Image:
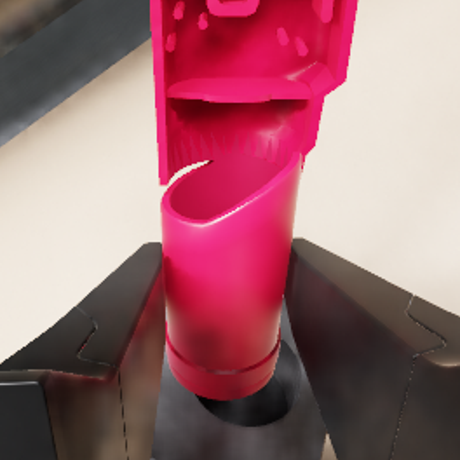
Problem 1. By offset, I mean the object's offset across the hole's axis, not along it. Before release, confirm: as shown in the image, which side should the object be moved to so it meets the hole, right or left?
Right
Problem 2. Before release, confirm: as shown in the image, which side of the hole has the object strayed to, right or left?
Left
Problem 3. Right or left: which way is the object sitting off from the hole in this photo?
left
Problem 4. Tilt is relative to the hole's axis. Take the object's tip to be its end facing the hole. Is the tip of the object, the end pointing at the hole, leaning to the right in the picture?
Yes
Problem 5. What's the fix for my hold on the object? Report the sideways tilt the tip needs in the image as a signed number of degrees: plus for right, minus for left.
-6.3°
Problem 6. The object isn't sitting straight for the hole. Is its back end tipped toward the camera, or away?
Away
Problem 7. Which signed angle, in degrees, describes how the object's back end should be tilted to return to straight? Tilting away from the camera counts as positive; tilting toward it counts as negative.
-11.5°
